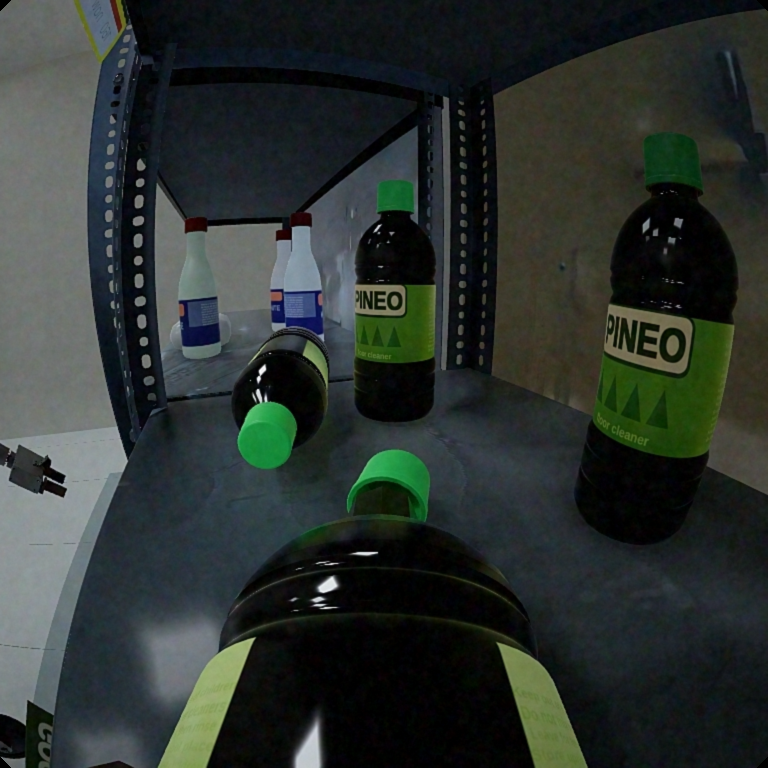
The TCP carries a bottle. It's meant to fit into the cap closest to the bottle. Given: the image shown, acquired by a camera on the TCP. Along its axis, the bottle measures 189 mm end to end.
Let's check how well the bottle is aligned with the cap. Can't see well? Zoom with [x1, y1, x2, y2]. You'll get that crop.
[200, 370, 520, 690]
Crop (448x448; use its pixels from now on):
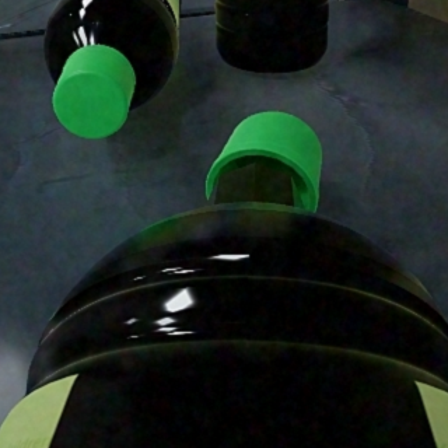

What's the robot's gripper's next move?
Swing the bottle's back end 9° left and 7° away from the camera, pivoting on its leading end. Shift the bottle 1.5 mm away from the camera. Then push it straight in.
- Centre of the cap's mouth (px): (260, 197)
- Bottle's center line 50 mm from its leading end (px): (250, 351)
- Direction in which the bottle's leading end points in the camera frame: [0.01, -0.20, 0.98]
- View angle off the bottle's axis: 32°
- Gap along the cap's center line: 6.2 mm
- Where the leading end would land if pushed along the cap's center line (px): (259, 192)
